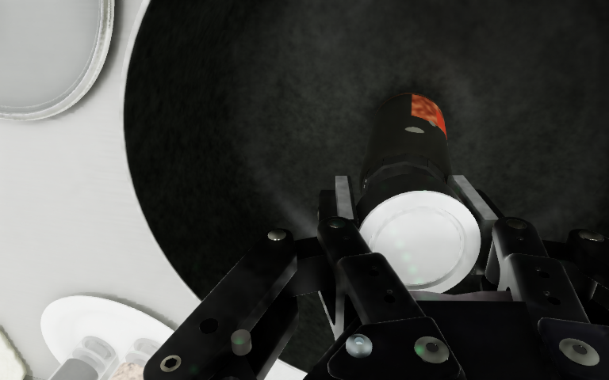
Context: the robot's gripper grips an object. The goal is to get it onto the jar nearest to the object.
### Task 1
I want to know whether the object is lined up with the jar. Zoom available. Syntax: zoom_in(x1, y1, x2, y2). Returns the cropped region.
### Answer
zoom_in(340, 90, 550, 300)
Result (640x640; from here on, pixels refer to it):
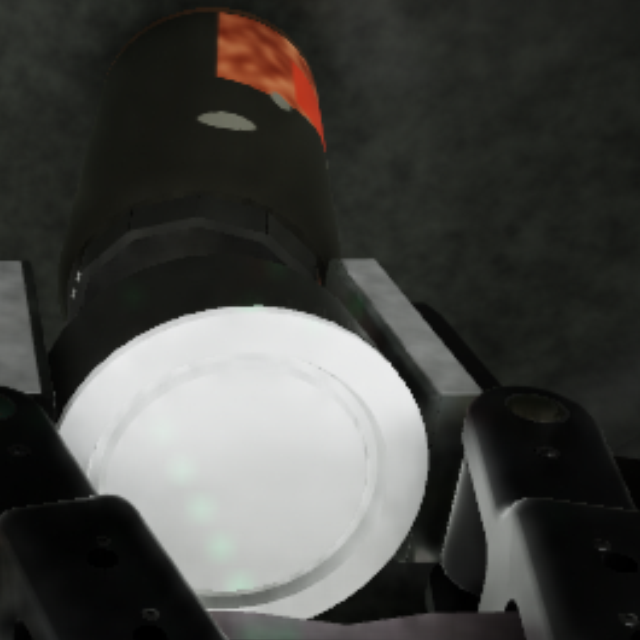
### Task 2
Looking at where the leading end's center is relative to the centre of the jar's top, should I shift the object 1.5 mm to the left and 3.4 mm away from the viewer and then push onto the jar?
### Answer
No. Swing the object's back end 13° to the left and 8° away from the viewer, pivoting on its leading end. Then make that move, and push it straight on.
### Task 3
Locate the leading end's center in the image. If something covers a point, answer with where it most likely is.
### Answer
(202, 412)
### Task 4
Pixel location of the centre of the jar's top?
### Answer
(193, 330)
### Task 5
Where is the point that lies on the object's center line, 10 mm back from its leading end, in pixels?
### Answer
(221, 454)
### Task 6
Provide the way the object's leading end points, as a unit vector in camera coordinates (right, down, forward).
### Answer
[0.03, -0.40, 0.92]
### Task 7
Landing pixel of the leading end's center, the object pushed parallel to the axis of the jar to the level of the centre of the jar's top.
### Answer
(206, 310)
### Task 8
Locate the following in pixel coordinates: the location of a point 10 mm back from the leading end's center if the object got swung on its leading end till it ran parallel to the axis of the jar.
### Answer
(200, 463)
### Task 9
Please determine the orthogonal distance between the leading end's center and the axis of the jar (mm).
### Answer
3.7
